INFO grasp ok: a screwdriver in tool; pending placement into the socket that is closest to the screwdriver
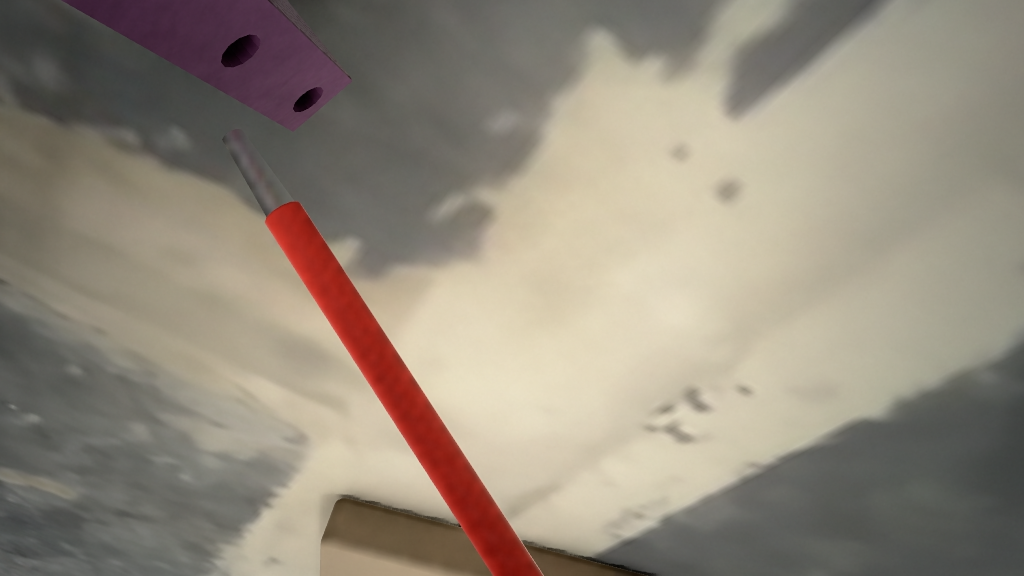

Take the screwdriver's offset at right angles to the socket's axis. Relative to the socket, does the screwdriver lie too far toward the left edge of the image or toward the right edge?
It lies too far toward the left edge.

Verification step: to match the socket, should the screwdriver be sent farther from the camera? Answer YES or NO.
YES

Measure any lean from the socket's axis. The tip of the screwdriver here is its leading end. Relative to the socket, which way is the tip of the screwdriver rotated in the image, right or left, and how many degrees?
Right, 6 degrees
